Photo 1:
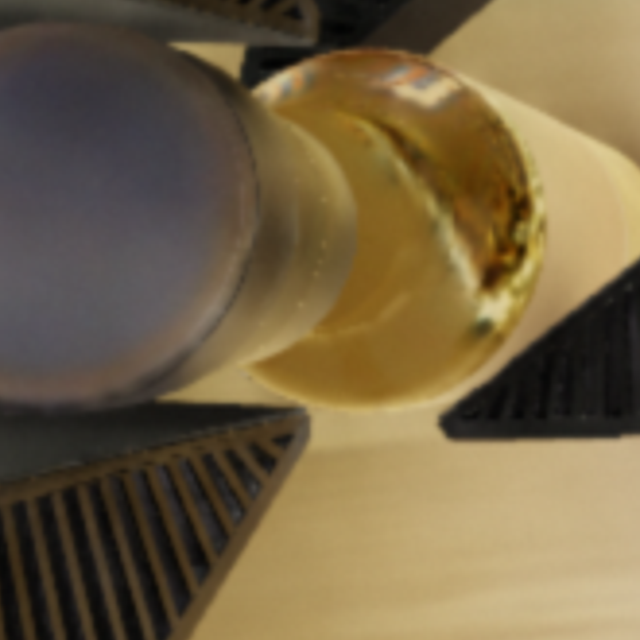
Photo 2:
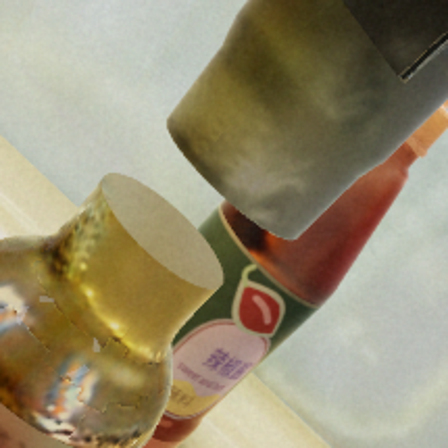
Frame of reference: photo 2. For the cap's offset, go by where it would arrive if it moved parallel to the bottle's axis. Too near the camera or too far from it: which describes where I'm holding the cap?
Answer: Too far from it.

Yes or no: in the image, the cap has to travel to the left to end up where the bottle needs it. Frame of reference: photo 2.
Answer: Yes

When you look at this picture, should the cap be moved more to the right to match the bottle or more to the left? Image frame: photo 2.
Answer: left

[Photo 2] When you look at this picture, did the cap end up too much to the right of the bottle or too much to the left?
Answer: right
